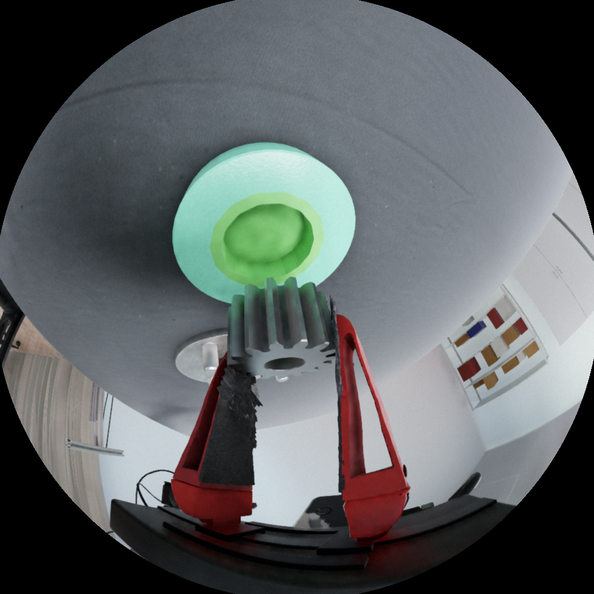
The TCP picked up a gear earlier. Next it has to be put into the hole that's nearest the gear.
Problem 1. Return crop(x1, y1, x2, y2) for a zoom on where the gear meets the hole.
crop(130, 130, 400, 400)
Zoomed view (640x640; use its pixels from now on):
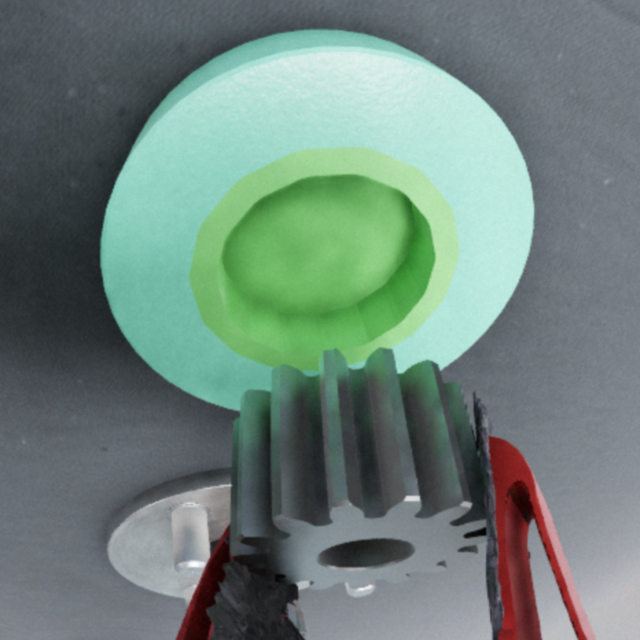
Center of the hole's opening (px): (329, 275)
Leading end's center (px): (350, 423)
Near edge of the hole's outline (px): (305, 177)
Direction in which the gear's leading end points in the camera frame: [-0.14, -0.80, 0.59]
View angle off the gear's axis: 57°
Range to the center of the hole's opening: 10.4 cm
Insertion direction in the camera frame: [-0.26, -0.75, 0.61]
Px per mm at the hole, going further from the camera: 3.8
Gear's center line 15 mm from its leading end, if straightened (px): (370, 494)
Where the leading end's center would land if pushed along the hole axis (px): (323, 318)

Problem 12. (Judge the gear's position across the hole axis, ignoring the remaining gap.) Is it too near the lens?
No

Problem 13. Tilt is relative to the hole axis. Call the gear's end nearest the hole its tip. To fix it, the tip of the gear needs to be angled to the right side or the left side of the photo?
It needs to be angled to the left side.

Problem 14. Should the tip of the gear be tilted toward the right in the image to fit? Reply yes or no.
no

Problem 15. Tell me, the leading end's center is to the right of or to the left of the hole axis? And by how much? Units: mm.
3.6 mm left

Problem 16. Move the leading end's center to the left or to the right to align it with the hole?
Right
